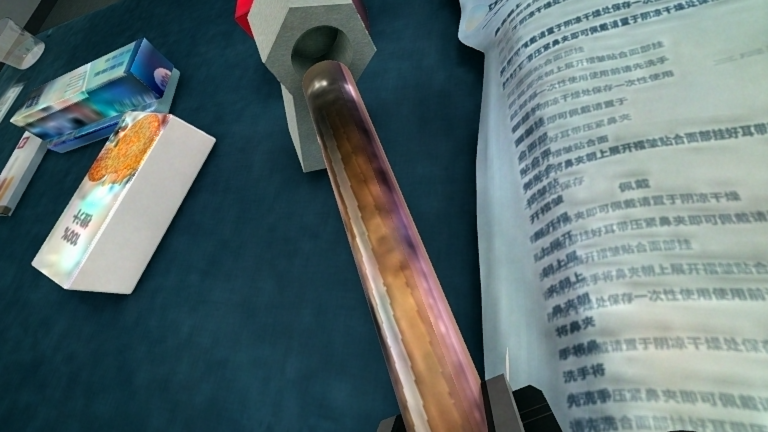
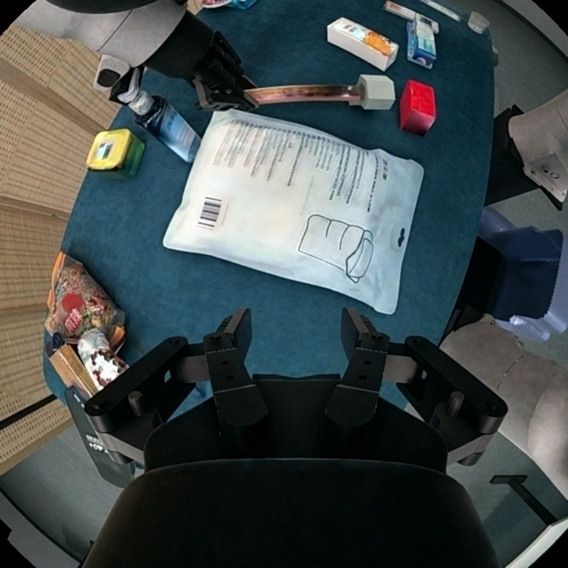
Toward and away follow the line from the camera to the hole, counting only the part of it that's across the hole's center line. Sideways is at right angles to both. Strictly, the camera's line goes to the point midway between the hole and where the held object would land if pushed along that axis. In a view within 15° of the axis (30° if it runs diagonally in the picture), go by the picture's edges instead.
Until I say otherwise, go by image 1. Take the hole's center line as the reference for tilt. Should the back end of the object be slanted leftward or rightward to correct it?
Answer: It should be slanted rightward.
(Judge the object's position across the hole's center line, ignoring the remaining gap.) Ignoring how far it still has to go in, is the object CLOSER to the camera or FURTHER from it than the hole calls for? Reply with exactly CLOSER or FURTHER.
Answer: FURTHER
